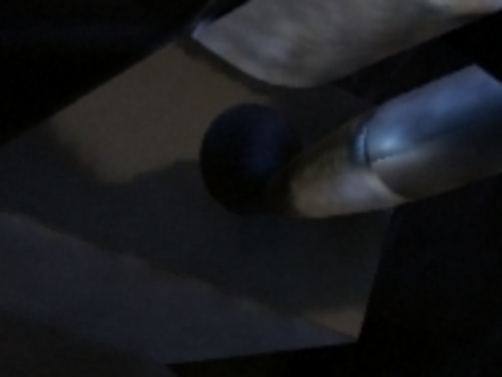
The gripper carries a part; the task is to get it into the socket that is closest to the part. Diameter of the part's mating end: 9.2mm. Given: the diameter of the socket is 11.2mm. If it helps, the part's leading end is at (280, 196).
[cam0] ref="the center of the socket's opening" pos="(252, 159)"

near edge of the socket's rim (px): (201, 173)
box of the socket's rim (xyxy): [199, 103, 303, 217]
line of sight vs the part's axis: 33°
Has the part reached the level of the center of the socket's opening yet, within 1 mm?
yes
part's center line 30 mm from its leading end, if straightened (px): (456, 151)
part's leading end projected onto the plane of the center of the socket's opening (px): (278, 197)
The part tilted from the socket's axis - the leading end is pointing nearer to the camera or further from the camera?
nearer
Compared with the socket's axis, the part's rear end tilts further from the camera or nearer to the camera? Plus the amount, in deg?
further, 3°
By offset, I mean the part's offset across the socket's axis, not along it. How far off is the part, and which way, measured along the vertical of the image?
4.2 mm toward the bottom
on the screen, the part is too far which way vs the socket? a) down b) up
a
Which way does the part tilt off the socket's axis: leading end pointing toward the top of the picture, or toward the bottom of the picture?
down
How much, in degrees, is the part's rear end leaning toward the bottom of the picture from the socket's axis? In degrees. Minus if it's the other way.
-3
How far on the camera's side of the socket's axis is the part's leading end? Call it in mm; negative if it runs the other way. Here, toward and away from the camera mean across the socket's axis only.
-1.7
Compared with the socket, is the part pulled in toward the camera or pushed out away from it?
Pushed out
